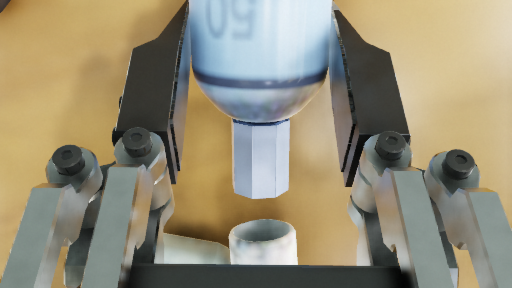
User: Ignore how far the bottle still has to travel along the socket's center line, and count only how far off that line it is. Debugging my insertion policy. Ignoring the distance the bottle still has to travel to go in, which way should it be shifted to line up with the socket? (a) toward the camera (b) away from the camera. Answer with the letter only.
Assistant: b
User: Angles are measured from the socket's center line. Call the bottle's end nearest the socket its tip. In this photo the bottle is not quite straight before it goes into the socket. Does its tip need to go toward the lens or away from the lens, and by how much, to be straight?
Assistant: Toward the lens, 6.7°
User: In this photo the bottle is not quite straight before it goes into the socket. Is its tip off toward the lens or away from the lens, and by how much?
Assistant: Away from the lens, 6.7°
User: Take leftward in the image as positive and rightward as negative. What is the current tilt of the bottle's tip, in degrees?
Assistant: 3.8°
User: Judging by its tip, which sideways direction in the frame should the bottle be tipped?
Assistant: Right
